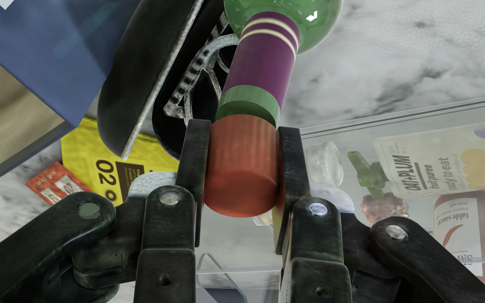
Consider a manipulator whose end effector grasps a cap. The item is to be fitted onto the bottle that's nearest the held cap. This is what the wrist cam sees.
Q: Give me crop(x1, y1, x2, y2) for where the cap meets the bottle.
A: crop(170, 30, 340, 200)
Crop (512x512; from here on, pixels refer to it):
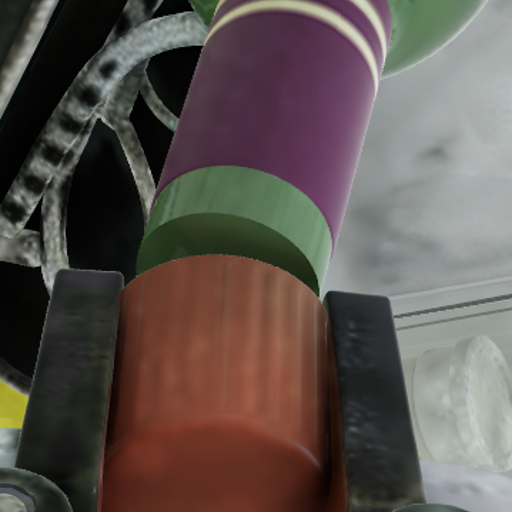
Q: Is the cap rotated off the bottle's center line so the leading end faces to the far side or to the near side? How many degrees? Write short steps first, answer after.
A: If it were straight, the cap would be seen about 49° from end-on
It's seen about 47° from end-on
Its rear end leans 49 - 47 = 2° to the near side, so its leading end points to the far side
Answer: 2 degrees to the far side
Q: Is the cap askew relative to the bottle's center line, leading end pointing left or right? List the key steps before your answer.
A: Leading end at (218, 335)
20 mm back along its center line: (210, 485)
If it were straight, that would be at (174, 484)
The difference has a component of 35.1 px right
At about 10.35 px/mm, that's 35.1 / 10.35 = 3.4 mm
Its rear end leans asin(3.4 / 20) = 10° that way, so its leading end points left
Answer: left
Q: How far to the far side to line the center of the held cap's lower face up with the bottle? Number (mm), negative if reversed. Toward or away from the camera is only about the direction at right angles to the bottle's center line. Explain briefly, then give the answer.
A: Leading end at (218, 335), bottle at (226, 283)
Gap along the axis ≈ 9.2 mm
Pushed straight on, it lands at (236, 273)
Its miss has a component of 11.3 px to the near side
Scale that way ≈ 6.31 px/mm
Offset = 11.3 / 6.31 = 1.8 mm
Answer: 1.8
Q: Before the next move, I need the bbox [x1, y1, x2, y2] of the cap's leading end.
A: [104, 252, 332, 410]
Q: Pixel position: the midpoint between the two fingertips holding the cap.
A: (213, 360)
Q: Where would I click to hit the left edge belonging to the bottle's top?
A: (135, 256)
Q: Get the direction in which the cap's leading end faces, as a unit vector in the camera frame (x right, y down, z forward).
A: [0.03, -0.74, 0.67]
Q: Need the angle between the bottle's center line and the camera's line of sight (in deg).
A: 47
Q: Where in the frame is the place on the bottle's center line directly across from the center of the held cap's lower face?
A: (208, 344)
